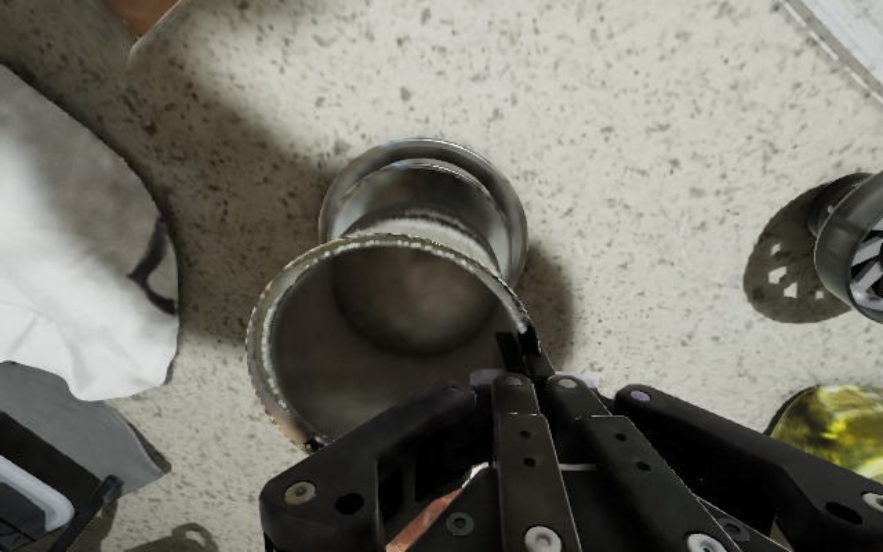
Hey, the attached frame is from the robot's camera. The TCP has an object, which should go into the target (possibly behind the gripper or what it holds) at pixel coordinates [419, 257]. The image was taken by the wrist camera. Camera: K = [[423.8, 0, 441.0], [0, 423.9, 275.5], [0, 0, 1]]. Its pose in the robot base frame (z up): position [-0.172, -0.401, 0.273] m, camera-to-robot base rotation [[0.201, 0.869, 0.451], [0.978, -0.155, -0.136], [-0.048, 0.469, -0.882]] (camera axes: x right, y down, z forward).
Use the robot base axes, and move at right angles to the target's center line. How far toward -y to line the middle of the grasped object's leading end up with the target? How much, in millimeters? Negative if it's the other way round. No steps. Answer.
1.1

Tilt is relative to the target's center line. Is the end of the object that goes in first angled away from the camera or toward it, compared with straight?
away

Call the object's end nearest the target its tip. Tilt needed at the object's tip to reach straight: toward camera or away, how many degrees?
Toward, 5°

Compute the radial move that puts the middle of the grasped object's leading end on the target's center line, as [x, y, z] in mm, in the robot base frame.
[0.2, -1.1, 0.0]

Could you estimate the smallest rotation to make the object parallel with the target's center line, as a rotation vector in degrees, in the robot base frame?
[1, 5, 0]

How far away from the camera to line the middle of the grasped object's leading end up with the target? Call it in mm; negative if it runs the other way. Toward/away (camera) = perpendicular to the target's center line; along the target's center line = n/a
0.6

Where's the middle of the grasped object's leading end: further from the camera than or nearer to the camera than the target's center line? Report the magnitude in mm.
Nearer, 0.6 mm

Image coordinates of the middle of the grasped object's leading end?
(415, 283)

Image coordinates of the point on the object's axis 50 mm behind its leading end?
(403, 331)

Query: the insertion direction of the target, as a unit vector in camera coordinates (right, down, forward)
[0.05, -0.47, 0.88]

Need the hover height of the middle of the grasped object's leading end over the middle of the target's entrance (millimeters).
33.4 mm

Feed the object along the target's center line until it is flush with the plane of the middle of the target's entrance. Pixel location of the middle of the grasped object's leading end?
(420, 256)

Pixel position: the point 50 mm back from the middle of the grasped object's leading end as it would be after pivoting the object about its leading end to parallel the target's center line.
(403, 340)
